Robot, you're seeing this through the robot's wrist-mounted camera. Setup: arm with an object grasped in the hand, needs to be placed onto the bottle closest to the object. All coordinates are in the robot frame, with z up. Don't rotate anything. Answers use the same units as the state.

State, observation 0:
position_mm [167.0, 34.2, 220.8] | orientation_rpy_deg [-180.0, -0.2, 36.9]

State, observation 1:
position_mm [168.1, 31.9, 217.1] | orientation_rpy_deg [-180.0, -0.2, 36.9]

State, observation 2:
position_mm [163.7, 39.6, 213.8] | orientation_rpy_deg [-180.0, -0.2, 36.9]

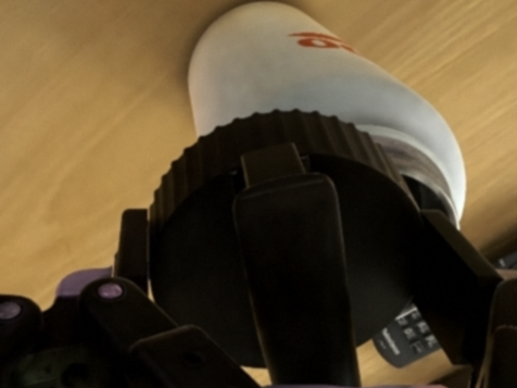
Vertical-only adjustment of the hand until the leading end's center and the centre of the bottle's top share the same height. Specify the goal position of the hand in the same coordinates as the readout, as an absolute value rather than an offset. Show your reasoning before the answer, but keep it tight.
Now at [163.7, 39.6, 213.8]
Move by [0.0, 0.0, -16.7]
x: 163.7 + 0.0 = 163.7
y: 39.6 + 0.0 = 39.6
z: 213.8 - 16.7 = 197.1
So: [163.7, 39.6, 197.1]
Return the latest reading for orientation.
[-180.0, -0.2, 36.9]
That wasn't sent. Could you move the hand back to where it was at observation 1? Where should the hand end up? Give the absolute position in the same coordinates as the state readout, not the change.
[168.1, 31.9, 217.1]
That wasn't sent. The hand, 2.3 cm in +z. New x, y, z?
[163.7, 39.6, 236.8]
